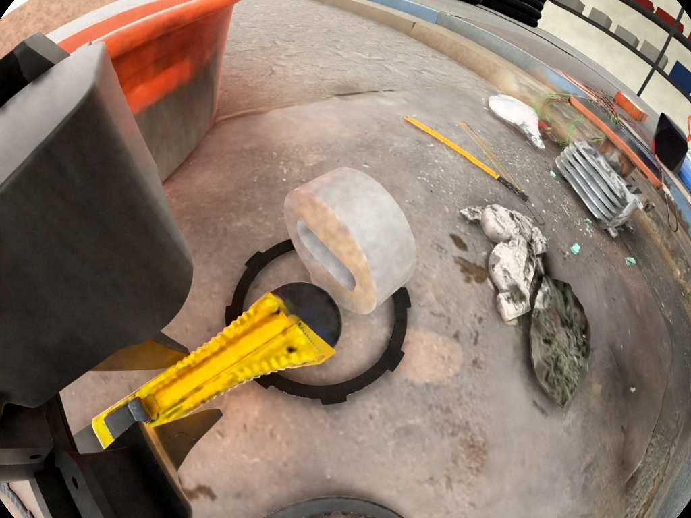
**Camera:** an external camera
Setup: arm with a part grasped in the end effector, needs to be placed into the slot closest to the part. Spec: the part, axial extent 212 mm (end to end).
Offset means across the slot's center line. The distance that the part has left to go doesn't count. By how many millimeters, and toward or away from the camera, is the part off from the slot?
13.7 mm away from the camera.

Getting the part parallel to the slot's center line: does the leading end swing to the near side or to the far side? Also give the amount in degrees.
far side, 5°

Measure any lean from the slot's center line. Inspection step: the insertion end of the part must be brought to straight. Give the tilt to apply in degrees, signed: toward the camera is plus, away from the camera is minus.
-5°

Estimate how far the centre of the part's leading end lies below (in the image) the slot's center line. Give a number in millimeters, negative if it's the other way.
20.4

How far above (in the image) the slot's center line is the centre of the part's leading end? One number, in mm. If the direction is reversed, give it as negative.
-20.4
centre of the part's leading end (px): x=333, y=300
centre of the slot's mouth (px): x=324, y=256
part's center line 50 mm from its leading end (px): x=251, y=355
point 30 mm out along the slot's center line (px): x=271, y=291
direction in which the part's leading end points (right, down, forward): [0.79, -0.51, 0.33]
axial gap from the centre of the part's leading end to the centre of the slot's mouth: 4.5 mm
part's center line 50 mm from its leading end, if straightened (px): x=253, y=359
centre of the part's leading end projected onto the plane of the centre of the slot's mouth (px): x=340, y=295
